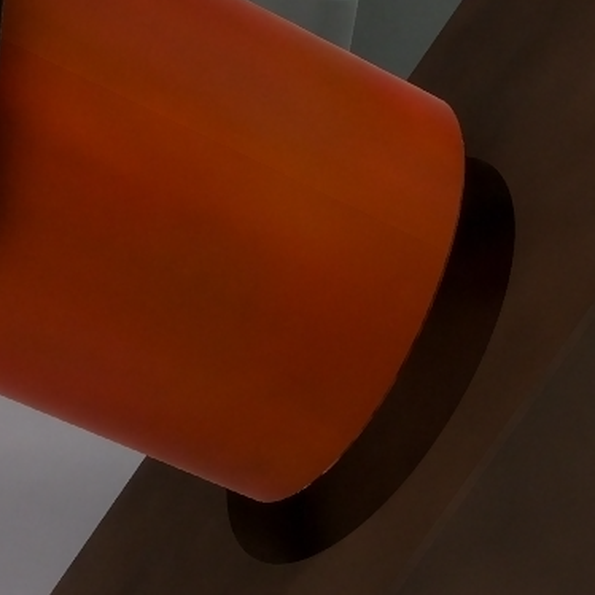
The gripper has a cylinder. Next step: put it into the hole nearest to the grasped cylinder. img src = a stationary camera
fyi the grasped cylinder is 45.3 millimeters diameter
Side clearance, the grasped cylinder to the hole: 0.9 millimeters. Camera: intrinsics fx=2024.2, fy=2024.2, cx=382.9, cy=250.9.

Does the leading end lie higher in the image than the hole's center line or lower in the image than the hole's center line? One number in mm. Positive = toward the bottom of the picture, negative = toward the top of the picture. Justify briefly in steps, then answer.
Leading end at [344, 297], hole at [362, 354]
Gap along the axis ≈ 4.3 mm
Pushed straight in, it lands at [376, 316]
Its miss has a component of 39.3 px toward the top of the picture
Scale that way ≈ 9.65 px/mm
Offset = 39.3 / 9.65 = 4.1 mm
Answer: -4.1
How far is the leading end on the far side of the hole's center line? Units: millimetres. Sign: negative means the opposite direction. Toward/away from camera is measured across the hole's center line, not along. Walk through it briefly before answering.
Leading end at [344, 297], hole at [362, 354]
Gap along the axis ≈ 4.3 mm
Pushed straight in, it lands at [376, 316]
Its miss has a component of 7.0 px further from the camera
Scale that way ≈ 4.08 px/mm
Offset = 7.0 / 4.08 = 1.7 mm
Answer: 1.7
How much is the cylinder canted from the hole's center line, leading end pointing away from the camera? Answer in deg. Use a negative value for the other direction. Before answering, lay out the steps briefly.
If it were straight, the cylinder would be seen about 66° from end-on
It's seen about 69° from end-on
Its rear end leans 69 - 66 = 3° further from the camera, so its leading end points nearer to the camera
Answer: -3
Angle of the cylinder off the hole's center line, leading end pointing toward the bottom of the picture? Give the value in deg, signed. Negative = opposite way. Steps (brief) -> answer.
Leading end at [344, 297]
30 mm back along its center line: [84, 177]
If it were straight, that would be at [103, 150]
The difference has a component of 32.3 px toward the bottom of the picture
At about 10.26 px/mm, that's 32.3 / 10.26 = 3.1 mm
Its rear end leans asin(3.1 / 30) = 6° that way, so its leading end points toward the top of the picture
Answer: -6
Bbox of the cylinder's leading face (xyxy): [235, 98, 467, 503]
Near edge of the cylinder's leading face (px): [419, 341]
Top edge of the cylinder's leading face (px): [438, 98]
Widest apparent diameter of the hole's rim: 458 px
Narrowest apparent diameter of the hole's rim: 195 px
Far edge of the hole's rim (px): [288, 307]
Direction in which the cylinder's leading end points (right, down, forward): [0.84, 0.40, 0.36]
